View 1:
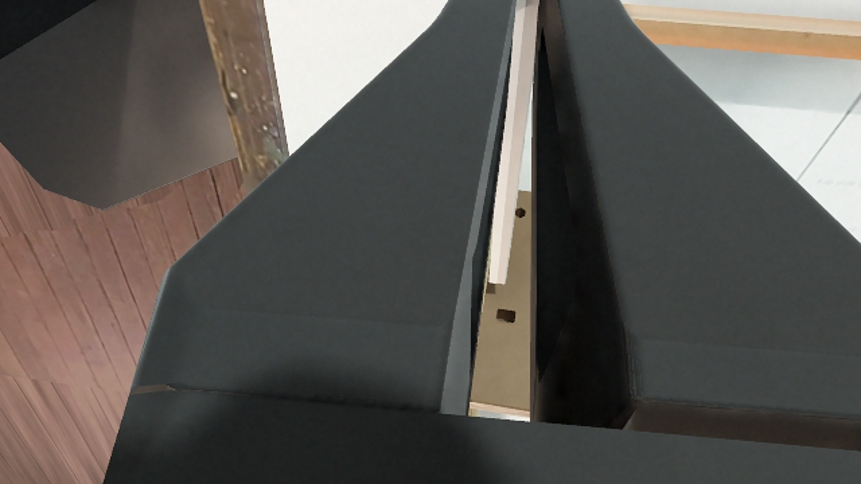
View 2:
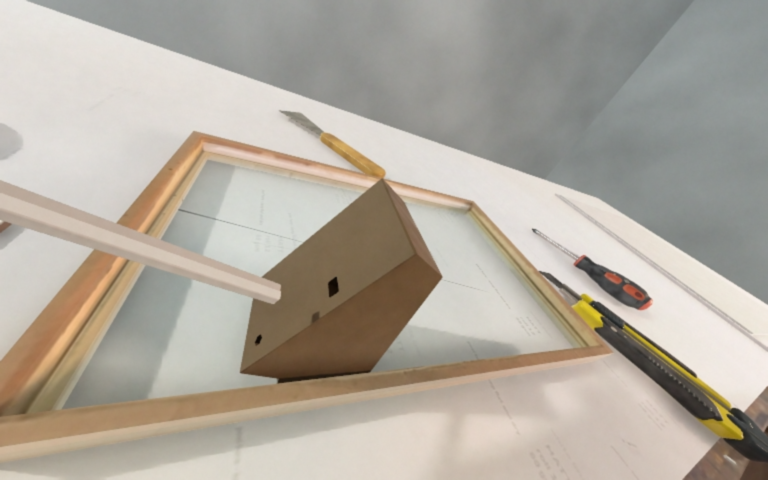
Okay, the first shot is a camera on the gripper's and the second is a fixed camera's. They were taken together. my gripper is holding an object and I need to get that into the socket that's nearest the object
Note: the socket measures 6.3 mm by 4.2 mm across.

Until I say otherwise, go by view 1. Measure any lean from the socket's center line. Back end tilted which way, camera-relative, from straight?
Away from the camera.
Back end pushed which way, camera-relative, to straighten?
Toward the camera.
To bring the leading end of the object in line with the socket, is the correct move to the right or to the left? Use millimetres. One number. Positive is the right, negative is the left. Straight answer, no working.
5
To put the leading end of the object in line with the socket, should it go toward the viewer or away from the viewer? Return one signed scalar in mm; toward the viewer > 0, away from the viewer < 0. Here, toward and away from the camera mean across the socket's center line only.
7
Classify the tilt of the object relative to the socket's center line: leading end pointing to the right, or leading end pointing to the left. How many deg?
1° right
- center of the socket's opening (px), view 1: (505, 315)
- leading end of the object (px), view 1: (497, 279)
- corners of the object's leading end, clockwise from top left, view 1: (490, 273), (506, 276), (504, 285), (488, 282)
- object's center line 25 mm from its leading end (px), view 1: (501, 247)
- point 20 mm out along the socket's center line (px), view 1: (509, 298)
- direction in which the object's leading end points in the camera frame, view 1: [0.05, 0.41, 0.91]
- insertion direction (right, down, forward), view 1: [0.05, 0.36, 0.93]
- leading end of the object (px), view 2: (277, 294)
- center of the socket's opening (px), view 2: (333, 286)
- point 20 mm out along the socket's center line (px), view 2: (279, 259)
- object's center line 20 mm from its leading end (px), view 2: (197, 267)
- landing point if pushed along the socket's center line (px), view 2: (317, 310)
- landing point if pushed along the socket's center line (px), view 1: (495, 292)
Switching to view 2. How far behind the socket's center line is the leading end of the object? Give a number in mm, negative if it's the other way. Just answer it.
2
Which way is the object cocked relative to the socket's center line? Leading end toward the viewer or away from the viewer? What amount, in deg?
2° toward
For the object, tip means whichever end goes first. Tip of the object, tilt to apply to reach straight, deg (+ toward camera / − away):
-2°
